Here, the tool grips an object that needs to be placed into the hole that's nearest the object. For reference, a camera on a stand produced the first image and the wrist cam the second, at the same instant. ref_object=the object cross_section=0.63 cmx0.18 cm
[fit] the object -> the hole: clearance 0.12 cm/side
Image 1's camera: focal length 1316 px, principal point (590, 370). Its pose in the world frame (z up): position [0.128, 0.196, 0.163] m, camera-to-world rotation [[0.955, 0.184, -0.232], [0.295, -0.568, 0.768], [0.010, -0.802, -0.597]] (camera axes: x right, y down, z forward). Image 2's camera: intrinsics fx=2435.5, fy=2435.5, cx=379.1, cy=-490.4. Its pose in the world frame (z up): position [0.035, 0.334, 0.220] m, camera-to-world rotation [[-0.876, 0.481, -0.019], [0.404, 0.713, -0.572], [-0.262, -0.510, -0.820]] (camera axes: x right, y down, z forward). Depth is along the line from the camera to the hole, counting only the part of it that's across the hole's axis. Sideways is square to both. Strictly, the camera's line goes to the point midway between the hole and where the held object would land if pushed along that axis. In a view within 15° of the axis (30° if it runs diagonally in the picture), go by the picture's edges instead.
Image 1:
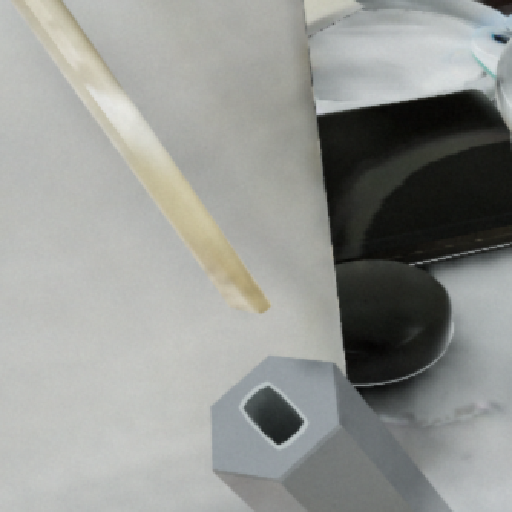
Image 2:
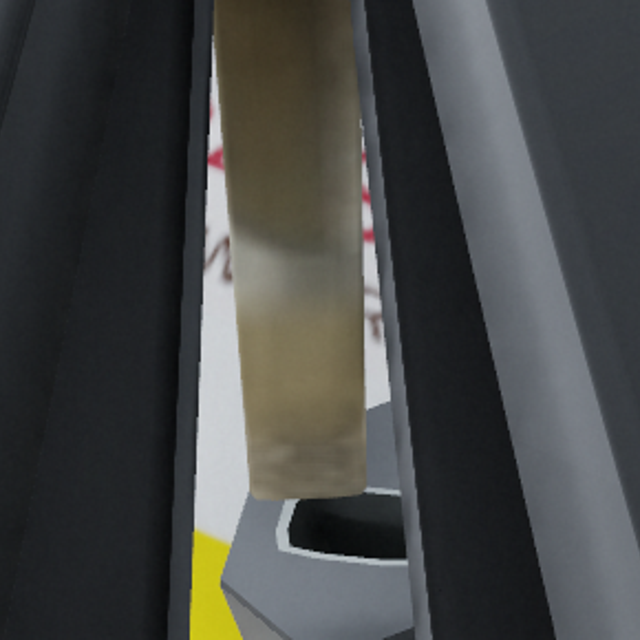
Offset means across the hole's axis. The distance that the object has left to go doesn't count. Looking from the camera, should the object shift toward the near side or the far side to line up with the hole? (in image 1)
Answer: Near side
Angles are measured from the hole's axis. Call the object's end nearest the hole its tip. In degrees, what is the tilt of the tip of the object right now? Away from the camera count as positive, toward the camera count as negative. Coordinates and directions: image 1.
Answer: -14°
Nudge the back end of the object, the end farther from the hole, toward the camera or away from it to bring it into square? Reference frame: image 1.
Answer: Toward the camera
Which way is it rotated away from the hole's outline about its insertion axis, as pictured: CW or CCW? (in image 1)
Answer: CCW
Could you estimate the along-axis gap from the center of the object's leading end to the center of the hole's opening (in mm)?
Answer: 13
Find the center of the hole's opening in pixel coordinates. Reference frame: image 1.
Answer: (273, 414)
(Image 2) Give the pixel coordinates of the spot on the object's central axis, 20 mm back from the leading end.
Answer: (298, 281)
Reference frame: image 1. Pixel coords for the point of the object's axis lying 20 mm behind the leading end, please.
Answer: (141, 150)
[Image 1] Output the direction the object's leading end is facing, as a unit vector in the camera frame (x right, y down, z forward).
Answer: [0.37, 0.71, 0.60]
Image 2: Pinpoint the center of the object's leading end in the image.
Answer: (308, 482)
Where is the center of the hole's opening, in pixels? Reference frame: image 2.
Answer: (360, 524)
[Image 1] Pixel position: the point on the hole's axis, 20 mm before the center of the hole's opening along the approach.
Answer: (176, 308)
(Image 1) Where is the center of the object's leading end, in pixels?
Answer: (250, 305)
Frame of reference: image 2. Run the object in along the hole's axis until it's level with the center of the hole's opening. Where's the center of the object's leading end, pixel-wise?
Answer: (360, 619)
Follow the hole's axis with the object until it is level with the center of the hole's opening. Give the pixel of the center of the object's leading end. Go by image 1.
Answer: (305, 371)
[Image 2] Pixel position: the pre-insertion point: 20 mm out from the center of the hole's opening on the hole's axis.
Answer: (279, 302)
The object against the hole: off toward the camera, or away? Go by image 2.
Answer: toward the camera
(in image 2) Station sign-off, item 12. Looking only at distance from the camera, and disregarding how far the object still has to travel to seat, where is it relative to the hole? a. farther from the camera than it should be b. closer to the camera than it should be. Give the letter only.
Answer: b
